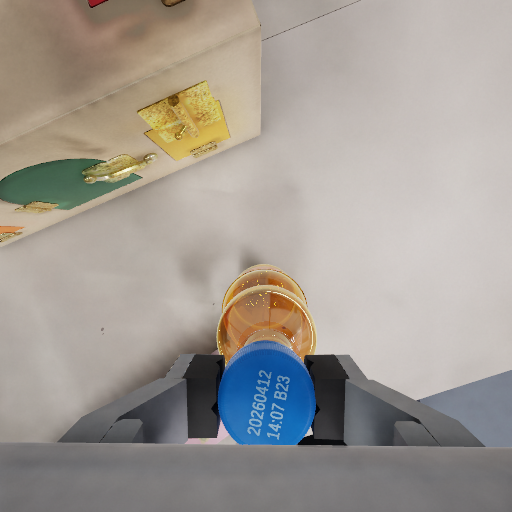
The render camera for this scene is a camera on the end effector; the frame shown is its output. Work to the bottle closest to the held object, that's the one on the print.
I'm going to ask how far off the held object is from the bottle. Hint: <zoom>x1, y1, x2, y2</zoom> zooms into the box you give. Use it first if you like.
<zoom>180, 250, 390, 460</zoom>
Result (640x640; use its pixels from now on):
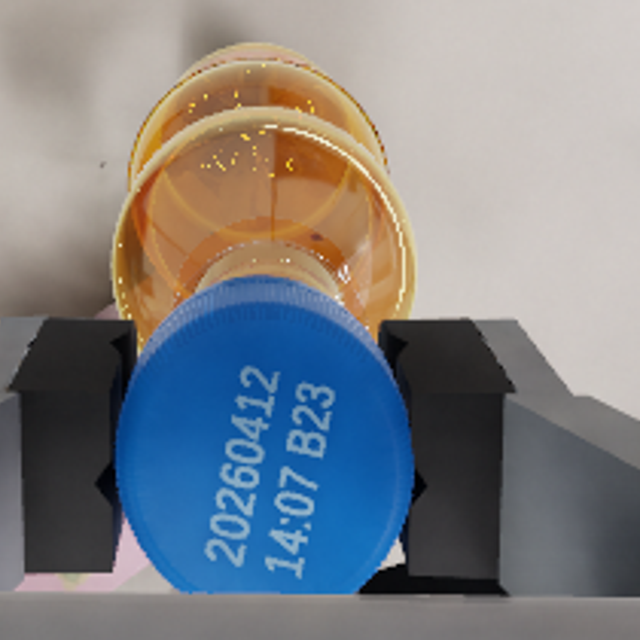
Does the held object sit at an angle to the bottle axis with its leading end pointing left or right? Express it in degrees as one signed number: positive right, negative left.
0
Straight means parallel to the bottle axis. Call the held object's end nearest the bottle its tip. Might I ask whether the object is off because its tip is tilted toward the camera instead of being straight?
No
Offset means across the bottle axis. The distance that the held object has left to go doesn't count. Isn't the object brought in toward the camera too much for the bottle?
Yes
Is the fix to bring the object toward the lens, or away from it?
Away from the lens, 11 mm.
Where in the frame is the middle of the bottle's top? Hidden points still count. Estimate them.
(269,352)
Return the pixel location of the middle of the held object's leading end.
(261,407)
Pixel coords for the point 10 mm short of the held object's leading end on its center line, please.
(262,446)
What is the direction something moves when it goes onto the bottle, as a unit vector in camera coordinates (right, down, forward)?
[0.01, -0.09, 1.00]
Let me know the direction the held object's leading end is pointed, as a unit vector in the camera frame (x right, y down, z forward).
[0.03, 0.13, 0.99]
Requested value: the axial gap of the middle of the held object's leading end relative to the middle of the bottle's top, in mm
32
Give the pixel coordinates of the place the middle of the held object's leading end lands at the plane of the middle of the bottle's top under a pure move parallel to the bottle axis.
(256,279)
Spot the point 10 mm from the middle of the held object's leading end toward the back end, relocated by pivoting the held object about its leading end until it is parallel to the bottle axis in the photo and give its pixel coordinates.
(264,470)
